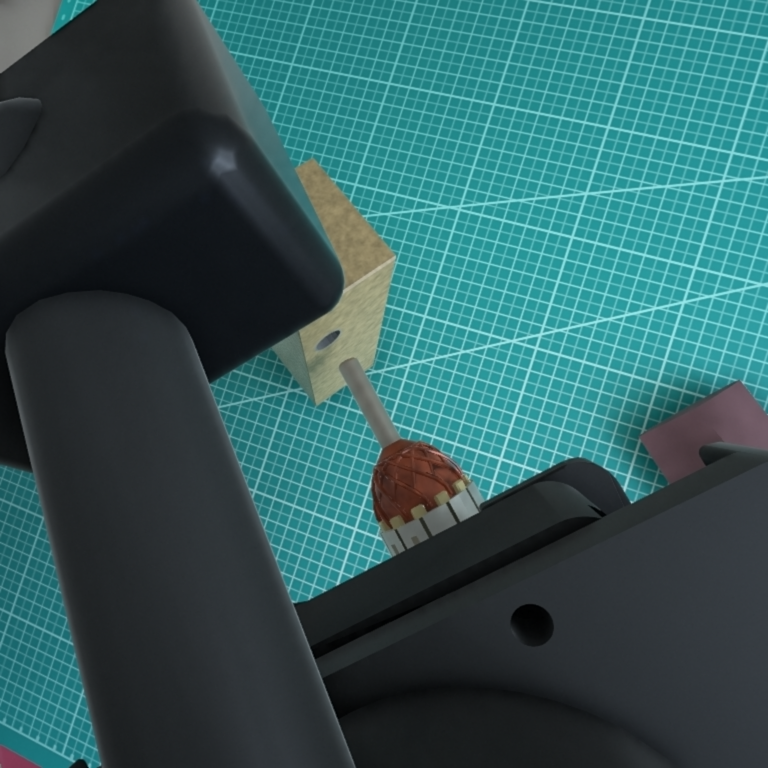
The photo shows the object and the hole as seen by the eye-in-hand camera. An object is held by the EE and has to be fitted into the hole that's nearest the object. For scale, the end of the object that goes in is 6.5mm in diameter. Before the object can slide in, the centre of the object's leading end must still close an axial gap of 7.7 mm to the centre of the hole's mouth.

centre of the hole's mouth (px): [328, 340]
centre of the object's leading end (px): [346, 361]
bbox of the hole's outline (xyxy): [316, 330, 340, 350]
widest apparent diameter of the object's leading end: 22 px
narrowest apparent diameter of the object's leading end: 4 px
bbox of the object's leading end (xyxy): [337, 355, 356, 366]
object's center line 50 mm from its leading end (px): [427, 508]
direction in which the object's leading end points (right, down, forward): [-0.48, -0.87, 0.13]
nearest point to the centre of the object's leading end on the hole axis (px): [343, 359]
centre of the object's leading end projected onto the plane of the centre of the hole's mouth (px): [331, 342]

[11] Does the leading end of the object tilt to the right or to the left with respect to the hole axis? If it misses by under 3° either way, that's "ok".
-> right

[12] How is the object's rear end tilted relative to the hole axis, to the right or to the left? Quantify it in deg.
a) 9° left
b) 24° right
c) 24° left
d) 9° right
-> a

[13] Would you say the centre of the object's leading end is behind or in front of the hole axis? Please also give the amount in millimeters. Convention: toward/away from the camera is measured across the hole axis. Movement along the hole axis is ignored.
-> behind, 3.9 mm

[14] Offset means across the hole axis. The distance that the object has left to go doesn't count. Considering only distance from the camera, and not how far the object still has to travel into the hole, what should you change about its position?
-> Move it closer to the camera
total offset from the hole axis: 3.9 mm
